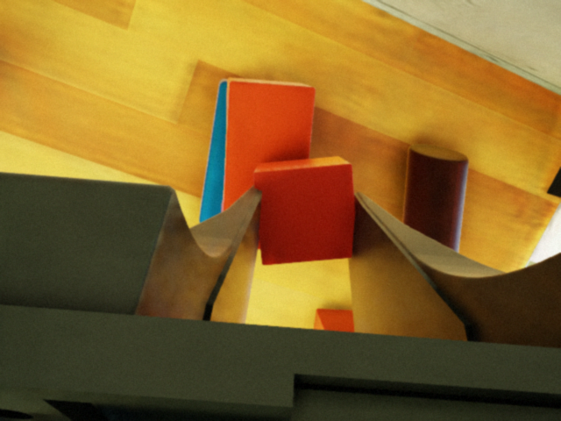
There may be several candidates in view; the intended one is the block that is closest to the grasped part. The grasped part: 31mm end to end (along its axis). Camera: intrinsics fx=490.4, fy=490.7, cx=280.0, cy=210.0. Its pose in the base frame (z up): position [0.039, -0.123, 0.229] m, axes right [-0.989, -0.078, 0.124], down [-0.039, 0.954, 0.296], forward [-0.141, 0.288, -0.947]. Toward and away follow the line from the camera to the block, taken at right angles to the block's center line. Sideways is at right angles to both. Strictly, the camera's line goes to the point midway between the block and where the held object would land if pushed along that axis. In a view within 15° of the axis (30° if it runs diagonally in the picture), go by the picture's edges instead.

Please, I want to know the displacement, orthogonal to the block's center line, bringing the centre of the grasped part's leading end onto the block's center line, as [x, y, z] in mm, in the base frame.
[12.4, -8.3, 0.0]
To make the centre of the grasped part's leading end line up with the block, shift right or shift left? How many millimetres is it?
Left, 6.2 mm
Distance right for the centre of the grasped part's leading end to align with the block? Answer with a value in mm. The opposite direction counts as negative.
-6.2
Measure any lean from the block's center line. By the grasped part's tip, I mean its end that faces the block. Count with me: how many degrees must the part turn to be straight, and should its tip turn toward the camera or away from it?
10 degrees, toward the camera.
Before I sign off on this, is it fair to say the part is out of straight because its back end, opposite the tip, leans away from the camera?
No
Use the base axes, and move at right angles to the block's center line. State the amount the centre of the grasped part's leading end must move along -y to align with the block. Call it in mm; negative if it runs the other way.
8.3
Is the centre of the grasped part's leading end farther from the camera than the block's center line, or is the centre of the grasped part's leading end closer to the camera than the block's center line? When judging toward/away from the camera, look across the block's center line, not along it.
Farther
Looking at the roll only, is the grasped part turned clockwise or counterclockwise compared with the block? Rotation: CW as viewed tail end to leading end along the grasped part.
Counterclockwise
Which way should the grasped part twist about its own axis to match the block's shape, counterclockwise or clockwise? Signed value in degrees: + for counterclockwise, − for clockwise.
-9
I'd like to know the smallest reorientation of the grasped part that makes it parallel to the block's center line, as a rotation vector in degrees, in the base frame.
[-7, -8, 0]
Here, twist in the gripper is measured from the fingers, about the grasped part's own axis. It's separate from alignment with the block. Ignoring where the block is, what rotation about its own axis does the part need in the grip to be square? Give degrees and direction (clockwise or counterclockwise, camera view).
10° clockwise
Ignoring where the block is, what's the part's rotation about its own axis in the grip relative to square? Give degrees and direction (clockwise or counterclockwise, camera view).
10° counterclockwise
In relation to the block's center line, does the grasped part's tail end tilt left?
Yes
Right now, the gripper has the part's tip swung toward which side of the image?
Right
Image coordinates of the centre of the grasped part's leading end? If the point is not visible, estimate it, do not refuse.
[301, 199]
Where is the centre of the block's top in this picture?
[267, 171]
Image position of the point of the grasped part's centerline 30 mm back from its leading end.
[306, 214]
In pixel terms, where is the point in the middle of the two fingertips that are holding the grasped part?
[302, 197]
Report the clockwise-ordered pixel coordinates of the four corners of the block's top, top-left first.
[229, 80], [317, 87], [301, 251], [221, 249]
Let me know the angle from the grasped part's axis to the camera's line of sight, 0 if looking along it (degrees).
9°
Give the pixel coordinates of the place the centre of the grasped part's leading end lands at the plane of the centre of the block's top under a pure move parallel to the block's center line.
[299, 195]
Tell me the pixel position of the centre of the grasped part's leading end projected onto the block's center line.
[268, 174]
